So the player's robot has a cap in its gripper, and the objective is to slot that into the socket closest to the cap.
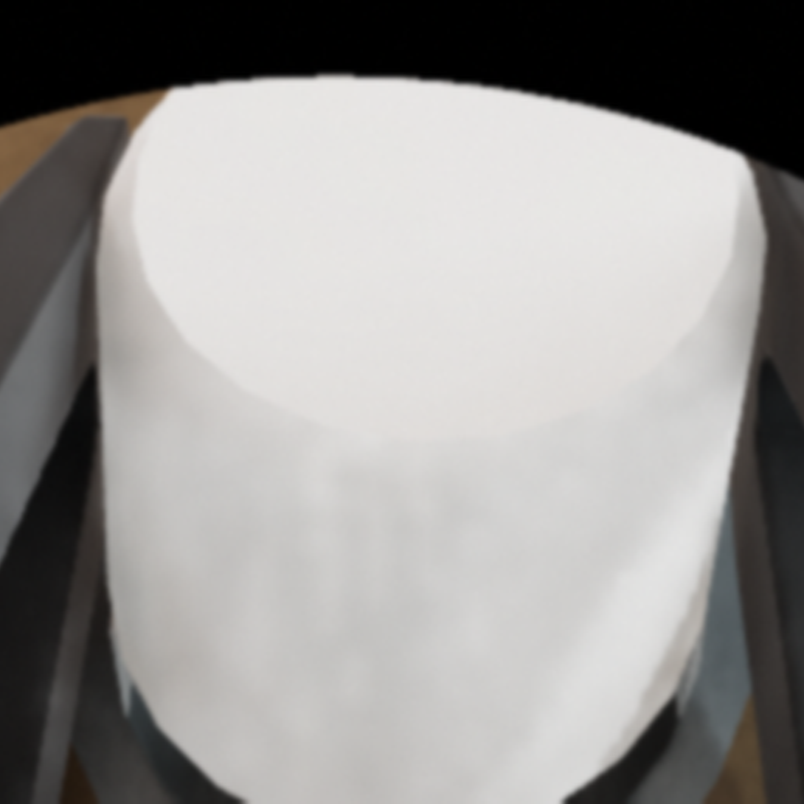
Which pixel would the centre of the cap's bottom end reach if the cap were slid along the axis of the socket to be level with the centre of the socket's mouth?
x=410, y=573
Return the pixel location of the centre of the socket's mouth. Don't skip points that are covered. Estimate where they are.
x=413, y=569
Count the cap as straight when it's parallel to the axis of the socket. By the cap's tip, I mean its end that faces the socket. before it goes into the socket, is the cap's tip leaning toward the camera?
yes
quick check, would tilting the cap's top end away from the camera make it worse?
yes
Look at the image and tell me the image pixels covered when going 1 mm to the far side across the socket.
15.6
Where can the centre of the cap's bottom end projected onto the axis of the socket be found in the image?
x=415, y=526
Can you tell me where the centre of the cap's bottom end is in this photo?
x=413, y=530
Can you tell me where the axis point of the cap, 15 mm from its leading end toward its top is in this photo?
x=424, y=361
